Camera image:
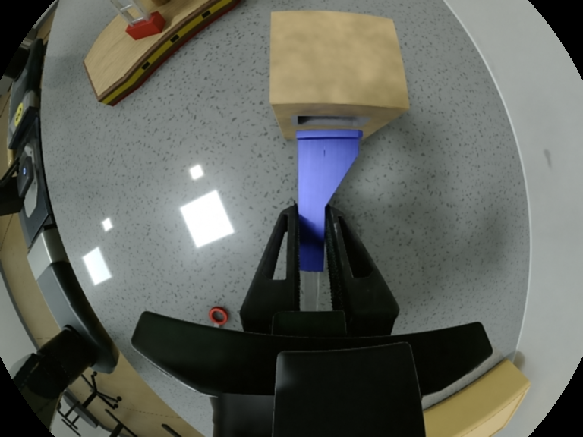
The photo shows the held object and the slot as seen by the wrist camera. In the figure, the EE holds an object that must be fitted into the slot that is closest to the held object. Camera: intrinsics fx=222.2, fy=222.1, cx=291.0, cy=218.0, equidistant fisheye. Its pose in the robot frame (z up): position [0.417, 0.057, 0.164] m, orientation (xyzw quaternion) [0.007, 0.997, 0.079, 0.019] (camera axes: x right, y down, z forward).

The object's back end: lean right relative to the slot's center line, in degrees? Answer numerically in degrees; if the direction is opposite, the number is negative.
-0.5

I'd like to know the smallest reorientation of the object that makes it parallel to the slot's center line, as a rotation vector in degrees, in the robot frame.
[0, 0, 0]

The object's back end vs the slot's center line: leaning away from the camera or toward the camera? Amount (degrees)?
0.3° away

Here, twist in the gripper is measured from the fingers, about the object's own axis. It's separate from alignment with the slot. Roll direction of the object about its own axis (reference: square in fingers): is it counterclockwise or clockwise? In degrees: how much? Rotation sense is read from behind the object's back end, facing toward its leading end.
11.3° counterclockwise

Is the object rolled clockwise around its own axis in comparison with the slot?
no

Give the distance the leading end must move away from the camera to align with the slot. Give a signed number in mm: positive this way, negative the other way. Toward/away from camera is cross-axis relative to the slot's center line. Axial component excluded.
0.2

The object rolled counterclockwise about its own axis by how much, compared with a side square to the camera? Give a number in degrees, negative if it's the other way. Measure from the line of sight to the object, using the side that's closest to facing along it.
2.9

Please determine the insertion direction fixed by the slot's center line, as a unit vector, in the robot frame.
[0.00, -1.00, 0.00]

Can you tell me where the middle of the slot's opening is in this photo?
(329,120)

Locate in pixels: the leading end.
(330,132)

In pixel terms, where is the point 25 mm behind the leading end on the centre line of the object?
(330,180)

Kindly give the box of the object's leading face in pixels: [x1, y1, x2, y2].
[295, 129, 363, 136]

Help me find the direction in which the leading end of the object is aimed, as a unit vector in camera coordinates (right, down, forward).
[-0.01, -0.99, -0.16]

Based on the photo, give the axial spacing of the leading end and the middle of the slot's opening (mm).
6.7

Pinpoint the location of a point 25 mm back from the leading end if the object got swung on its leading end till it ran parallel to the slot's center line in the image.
(331,180)

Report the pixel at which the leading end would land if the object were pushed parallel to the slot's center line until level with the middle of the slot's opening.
(329,120)

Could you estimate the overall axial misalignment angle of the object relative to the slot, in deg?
0.6
